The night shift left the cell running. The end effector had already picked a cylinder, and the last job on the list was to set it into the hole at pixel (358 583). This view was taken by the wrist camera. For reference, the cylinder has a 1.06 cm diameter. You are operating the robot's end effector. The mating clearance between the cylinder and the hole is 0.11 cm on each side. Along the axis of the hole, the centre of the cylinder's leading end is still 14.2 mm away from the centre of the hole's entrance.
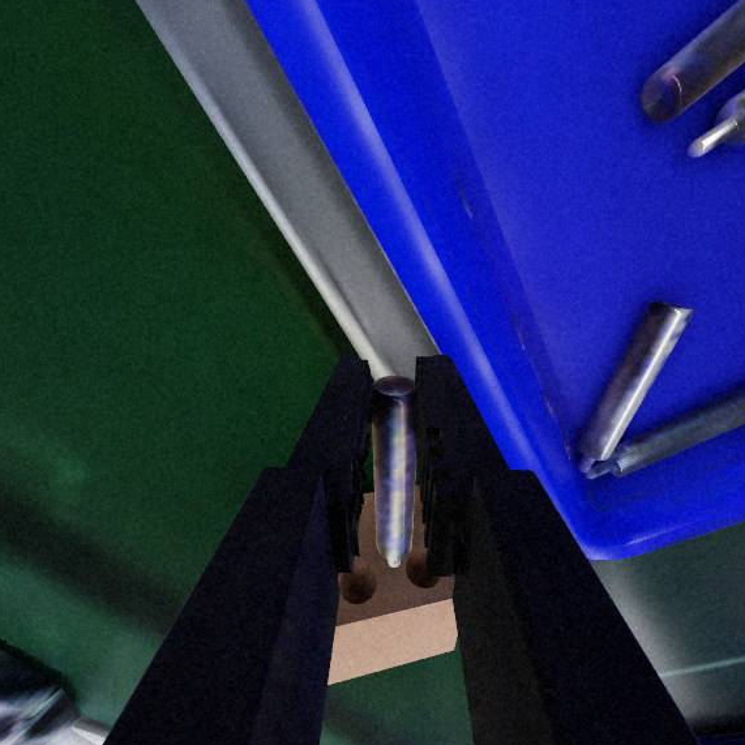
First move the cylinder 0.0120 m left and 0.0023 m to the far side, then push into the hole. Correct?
Yes. It's already straight, so go ahead.
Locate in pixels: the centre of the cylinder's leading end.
[394, 563]
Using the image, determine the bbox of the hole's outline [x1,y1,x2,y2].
[339, 565, 377, 604]
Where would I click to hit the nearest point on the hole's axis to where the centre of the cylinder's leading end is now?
[356, 558]
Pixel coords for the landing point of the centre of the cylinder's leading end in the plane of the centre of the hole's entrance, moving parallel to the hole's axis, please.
[393, 588]
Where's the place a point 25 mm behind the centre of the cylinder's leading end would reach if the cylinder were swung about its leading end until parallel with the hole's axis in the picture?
[395, 509]
